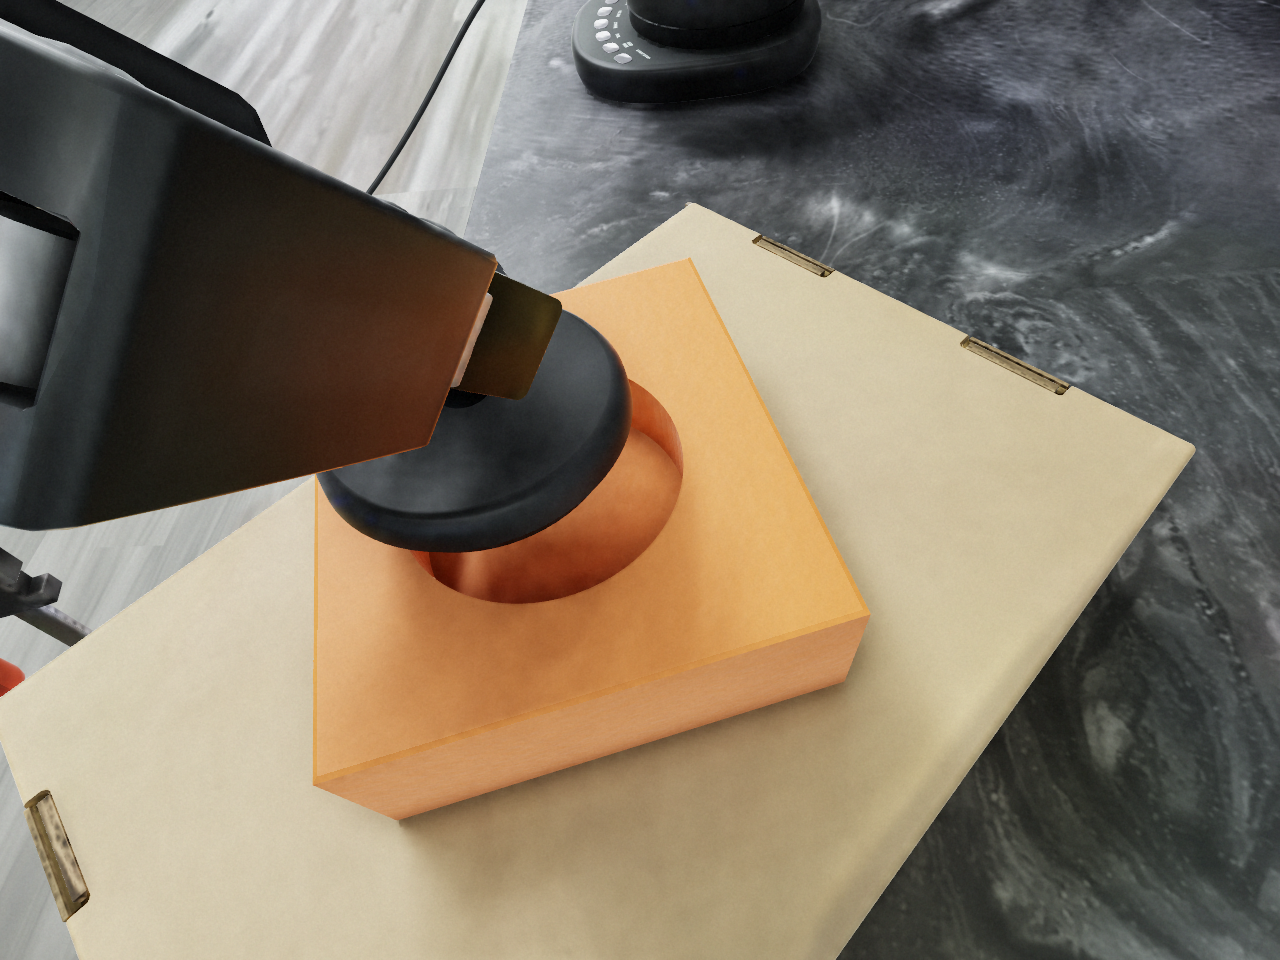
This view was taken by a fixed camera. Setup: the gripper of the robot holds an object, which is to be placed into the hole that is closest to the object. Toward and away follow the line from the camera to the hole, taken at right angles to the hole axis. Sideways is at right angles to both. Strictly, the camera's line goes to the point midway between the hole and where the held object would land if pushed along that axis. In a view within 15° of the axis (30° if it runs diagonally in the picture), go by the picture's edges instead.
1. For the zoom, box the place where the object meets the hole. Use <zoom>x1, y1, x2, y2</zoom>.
<zoom>160, 110, 770, 720</zoom>
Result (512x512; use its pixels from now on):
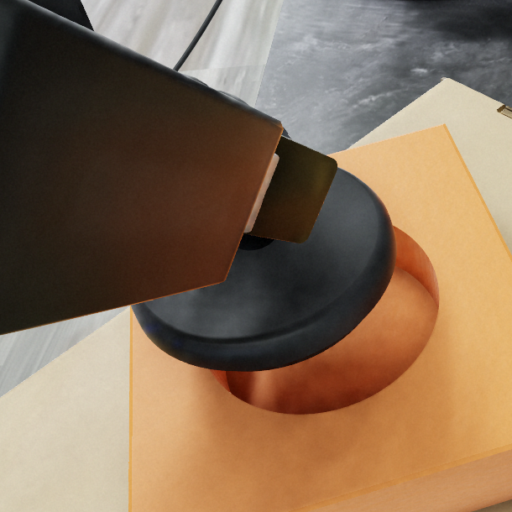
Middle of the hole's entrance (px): x=317, y=302
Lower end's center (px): x=272, y=275
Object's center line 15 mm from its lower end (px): x=257, y=239
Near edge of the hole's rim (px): x=363, y=400
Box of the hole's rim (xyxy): [198, 213, 439, 414]
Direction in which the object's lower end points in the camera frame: [0.09, 0.61, 0.78]
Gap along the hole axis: 0.015 m
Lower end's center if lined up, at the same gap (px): x=306, y=273
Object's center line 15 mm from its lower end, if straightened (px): x=256, y=241
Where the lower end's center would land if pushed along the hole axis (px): x=285, y=303
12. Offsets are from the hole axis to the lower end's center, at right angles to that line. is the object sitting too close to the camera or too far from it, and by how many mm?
too far from the camera, 5 mm
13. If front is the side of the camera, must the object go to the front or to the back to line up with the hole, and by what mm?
To the front, 5 mm.
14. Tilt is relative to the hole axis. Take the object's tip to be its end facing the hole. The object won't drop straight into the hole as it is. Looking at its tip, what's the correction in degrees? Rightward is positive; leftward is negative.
+2°
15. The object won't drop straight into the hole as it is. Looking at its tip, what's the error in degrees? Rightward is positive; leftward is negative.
-2°
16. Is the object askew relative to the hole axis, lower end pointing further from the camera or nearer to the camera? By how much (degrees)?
Nearer, 3°
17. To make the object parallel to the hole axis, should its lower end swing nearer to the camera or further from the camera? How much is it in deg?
Further, 3°
